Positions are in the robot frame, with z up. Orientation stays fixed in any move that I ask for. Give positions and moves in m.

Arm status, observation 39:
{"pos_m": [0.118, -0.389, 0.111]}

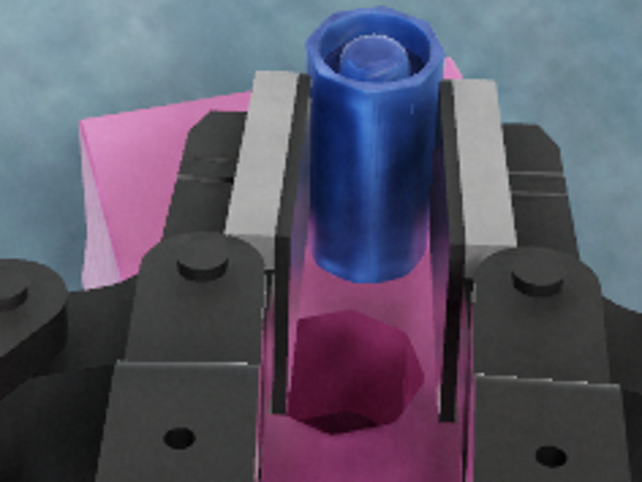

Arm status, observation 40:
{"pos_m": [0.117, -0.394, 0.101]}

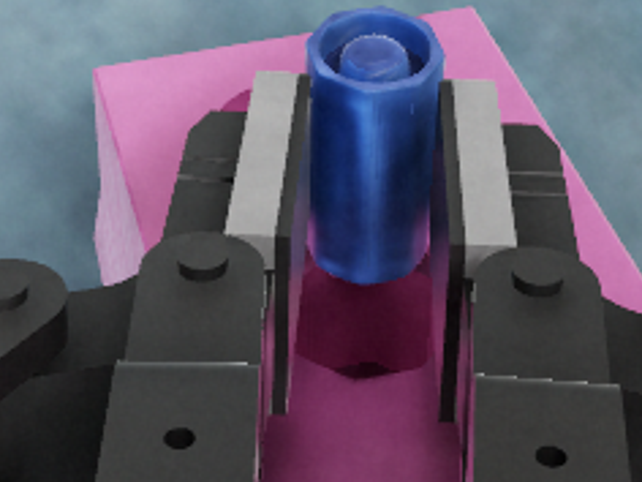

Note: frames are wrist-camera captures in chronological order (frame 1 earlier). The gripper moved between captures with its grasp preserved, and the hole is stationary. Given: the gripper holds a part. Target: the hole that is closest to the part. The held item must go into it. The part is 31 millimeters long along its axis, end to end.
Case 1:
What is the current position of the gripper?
[0.117, -0.394, 0.101]
